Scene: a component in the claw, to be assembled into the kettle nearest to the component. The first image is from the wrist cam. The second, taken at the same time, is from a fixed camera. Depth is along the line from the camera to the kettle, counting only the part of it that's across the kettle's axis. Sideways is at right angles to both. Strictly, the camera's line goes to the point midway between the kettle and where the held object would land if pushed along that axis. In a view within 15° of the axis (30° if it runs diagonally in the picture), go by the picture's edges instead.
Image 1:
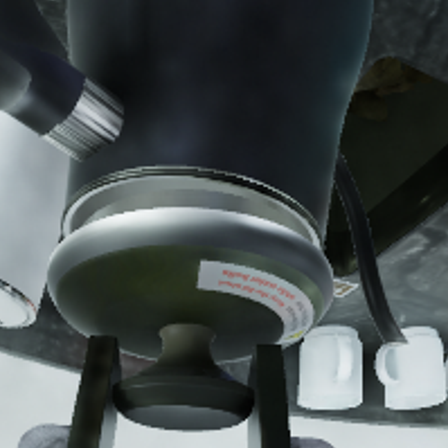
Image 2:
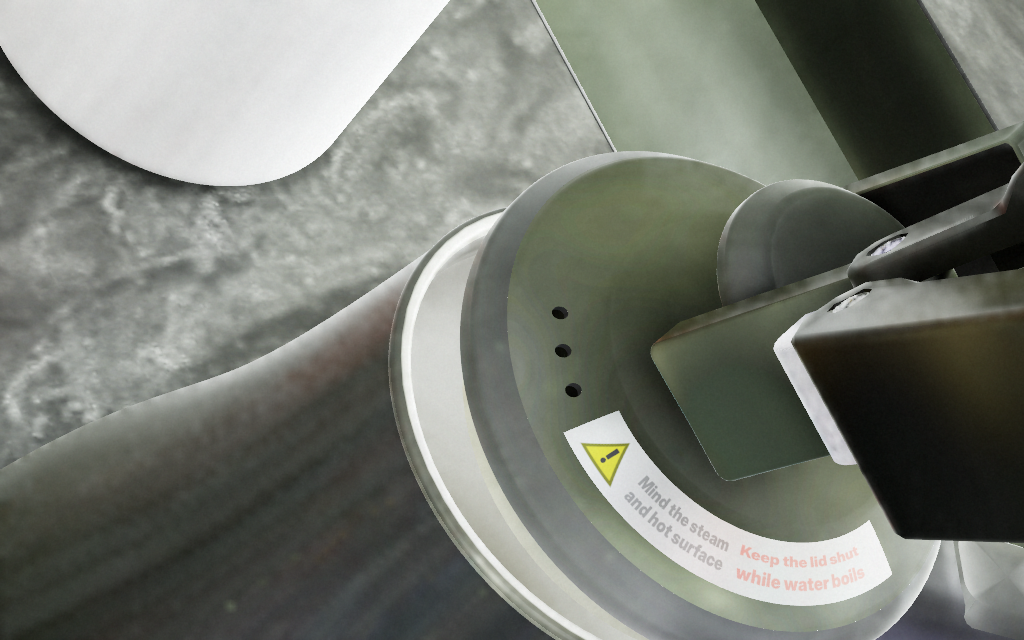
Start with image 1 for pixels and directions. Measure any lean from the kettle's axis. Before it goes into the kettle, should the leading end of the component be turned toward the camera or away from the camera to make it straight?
toward
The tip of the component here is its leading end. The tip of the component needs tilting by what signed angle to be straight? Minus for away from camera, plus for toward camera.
+3°
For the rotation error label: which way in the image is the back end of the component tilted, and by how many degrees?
Right, 4°
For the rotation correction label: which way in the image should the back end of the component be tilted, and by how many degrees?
Left, 4°
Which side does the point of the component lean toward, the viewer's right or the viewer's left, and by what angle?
The viewer's left, 4°
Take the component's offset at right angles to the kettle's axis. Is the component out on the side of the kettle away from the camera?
No
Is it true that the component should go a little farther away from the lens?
Yes
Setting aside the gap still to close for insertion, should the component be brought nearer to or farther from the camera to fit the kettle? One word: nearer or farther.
farther
